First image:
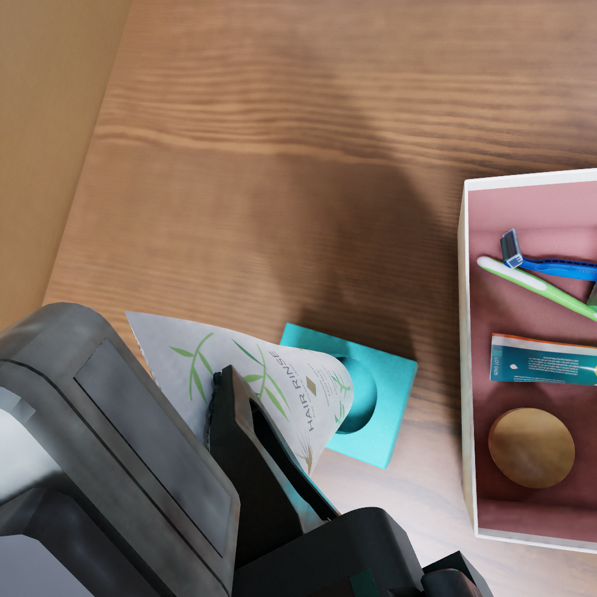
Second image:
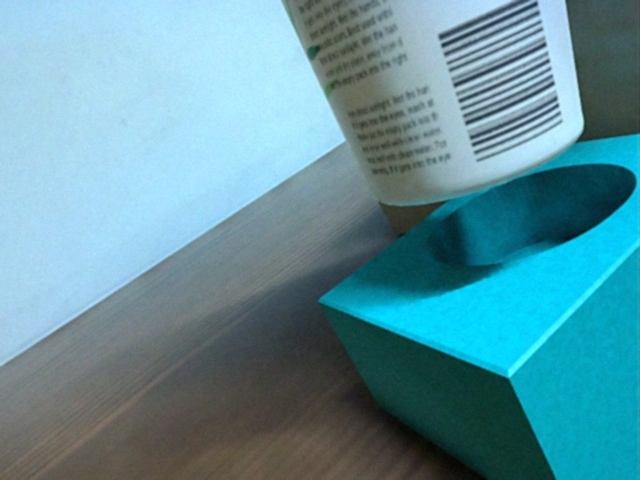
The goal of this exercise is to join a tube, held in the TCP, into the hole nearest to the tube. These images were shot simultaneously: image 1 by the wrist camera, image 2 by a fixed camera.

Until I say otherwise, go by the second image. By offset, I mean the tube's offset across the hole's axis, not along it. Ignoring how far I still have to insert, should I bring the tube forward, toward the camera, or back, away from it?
I should bring it back.
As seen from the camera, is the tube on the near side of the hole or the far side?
near
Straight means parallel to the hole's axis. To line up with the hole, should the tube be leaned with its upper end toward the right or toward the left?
Its upper end should be leaned toward the left.
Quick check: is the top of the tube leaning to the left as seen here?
No.
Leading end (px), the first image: [315, 391]
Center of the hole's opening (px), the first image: [339, 393]
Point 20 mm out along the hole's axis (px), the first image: [333, 393]
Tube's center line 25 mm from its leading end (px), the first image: [307, 394]
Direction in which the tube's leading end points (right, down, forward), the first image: [0.22, 0.12, 0.97]
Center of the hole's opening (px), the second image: [519, 211]
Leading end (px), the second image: [469, 161]
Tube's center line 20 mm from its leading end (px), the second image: [443, 79]
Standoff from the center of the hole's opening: 21 mm
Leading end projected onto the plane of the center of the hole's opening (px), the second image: [500, 234]
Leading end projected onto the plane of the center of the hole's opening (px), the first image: [322, 391]
